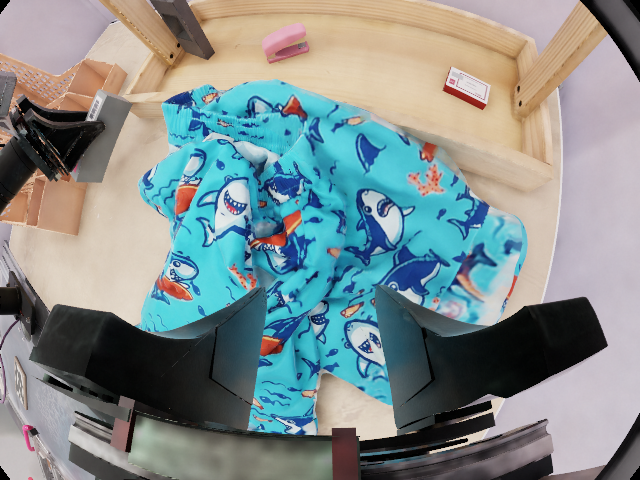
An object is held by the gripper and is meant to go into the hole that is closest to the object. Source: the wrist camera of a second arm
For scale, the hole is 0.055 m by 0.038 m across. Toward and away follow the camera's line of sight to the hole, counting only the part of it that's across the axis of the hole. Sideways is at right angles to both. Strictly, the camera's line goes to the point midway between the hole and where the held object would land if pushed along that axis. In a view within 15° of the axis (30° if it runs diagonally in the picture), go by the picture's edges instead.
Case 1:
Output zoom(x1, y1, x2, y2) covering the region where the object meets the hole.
zoom(20, 0, 260, 240)
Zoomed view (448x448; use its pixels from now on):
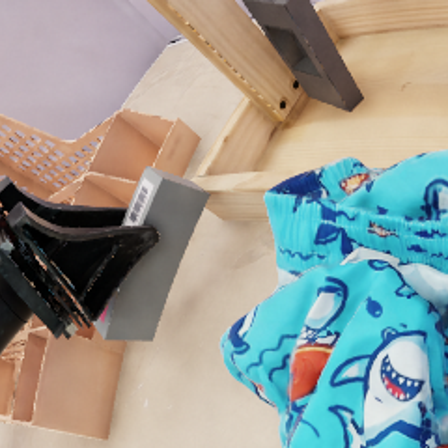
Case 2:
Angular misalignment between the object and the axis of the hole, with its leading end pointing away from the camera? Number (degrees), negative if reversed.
-9
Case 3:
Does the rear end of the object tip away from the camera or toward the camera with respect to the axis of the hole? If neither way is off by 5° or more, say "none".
away
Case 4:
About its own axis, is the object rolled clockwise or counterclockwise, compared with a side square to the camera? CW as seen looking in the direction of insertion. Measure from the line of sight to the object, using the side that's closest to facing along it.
clockwise
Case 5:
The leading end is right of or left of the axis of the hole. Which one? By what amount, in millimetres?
left, 1.5 mm
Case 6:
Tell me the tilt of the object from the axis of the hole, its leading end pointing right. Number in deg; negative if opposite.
-11
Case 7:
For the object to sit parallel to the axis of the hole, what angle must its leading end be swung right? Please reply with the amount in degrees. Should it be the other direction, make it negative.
11
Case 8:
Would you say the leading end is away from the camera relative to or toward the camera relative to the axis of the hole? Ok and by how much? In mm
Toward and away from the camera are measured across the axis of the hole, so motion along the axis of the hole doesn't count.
Can't tell exactly from this view: somewhere between 11.0 mm toward and 7.0 mm away. A closer look or another angle would help.
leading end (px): (178,179)
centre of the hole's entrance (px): (292,51)
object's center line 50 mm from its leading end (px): (150,240)
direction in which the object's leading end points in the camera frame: [0.56, -0.80, -0.21]
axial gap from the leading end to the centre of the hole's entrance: 128.5 mm
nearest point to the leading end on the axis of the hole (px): (180,180)
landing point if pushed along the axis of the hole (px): (289,51)
